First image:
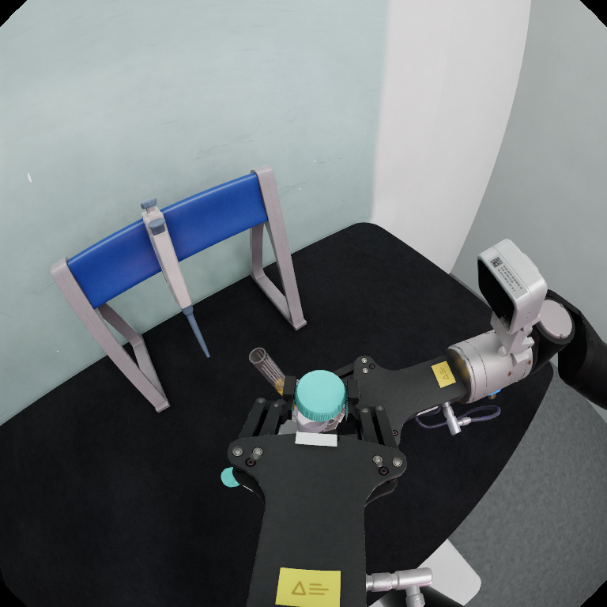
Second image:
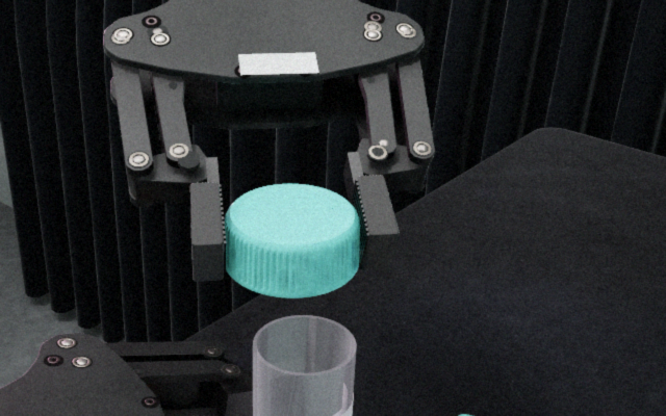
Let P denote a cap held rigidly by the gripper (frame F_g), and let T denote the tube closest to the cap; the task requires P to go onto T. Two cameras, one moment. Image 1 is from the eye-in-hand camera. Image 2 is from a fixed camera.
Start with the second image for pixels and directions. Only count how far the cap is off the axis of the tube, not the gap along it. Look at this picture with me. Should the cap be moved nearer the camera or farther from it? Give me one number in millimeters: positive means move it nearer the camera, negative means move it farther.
-2.1 mm
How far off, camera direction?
2.1 mm too close to the camera.
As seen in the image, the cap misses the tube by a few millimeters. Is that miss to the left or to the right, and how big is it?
To the left, 3.9 mm
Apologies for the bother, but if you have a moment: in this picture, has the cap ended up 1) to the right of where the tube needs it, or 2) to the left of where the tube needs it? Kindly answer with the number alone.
2
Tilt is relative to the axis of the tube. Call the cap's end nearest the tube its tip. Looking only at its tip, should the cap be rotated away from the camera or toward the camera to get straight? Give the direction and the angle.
Toward the camera, 2.6°
